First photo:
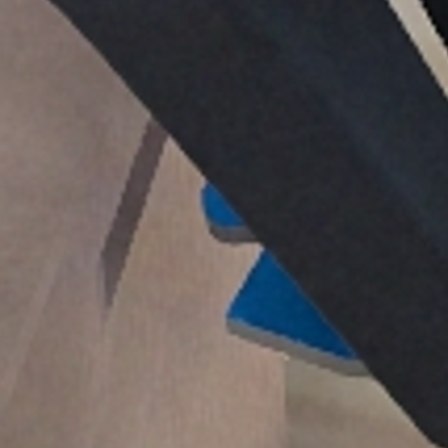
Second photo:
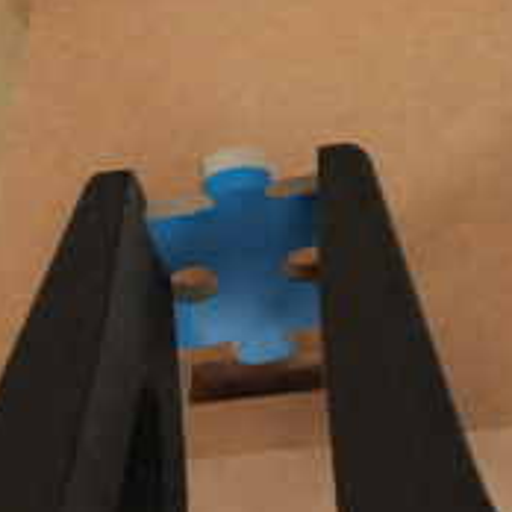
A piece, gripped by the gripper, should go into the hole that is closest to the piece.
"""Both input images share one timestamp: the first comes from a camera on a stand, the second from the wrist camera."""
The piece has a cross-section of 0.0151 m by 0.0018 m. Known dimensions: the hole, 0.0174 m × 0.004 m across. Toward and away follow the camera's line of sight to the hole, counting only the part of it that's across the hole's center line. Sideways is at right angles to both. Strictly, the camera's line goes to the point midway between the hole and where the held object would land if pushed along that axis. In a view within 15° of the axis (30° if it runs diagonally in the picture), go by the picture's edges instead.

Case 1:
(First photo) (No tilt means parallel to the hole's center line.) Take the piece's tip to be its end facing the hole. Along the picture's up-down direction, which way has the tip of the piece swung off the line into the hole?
Upward
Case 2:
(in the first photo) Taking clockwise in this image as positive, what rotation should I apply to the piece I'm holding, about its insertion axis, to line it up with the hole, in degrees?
+12.7°
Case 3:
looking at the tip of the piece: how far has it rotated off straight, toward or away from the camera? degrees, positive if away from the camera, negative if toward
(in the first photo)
+12.8°
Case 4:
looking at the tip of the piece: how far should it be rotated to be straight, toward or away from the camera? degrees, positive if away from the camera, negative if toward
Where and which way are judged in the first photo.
-12.8°
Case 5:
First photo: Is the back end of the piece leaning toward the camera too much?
Yes
